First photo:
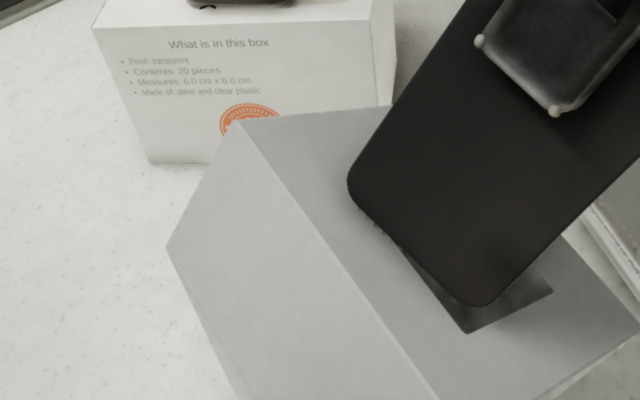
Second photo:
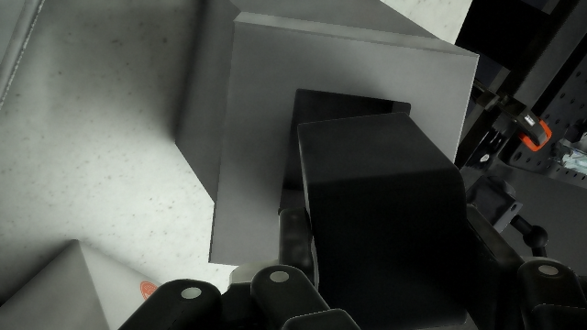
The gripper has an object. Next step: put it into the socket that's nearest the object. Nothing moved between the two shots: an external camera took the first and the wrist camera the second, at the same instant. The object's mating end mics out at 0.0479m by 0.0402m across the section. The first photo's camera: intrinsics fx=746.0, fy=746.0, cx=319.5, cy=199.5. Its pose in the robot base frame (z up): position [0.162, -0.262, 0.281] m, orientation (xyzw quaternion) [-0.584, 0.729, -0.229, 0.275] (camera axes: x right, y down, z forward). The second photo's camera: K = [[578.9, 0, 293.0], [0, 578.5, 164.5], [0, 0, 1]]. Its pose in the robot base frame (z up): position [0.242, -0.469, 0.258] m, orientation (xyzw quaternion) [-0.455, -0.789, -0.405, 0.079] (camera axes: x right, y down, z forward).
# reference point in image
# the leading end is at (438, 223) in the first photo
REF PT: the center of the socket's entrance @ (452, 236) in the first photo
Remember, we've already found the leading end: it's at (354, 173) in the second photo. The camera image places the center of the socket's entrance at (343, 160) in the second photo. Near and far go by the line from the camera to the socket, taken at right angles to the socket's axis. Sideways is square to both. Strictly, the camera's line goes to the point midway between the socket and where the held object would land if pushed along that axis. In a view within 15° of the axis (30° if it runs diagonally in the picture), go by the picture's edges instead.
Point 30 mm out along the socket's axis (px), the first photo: (520, 160)
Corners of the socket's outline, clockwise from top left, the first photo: (344, 177), (441, 159), (555, 292), (465, 335)
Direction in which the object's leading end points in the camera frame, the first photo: [-0.45, 0.66, 0.60]
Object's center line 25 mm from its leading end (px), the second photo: (363, 196)
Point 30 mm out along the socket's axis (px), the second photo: (352, 187)
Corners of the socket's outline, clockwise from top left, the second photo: (296, 87), (411, 103), (386, 227), (278, 215)
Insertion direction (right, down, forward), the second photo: [-0.03, -0.31, 0.95]
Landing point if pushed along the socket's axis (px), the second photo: (353, 171)
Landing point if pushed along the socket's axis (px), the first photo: (433, 229)
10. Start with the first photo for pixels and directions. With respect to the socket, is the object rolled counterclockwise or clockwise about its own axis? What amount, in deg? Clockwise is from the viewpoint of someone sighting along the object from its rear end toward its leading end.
14° counterclockwise
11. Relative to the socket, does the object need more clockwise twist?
Yes.
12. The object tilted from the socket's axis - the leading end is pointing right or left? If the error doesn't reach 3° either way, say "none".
none
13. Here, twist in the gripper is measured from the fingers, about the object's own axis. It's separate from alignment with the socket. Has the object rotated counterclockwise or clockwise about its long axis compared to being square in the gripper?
Counterclockwise
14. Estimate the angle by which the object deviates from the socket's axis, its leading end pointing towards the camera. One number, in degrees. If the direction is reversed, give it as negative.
0
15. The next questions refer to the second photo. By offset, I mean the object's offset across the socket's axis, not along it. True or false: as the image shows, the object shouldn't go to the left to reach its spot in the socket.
False
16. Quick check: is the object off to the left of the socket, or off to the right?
It's off to the right.
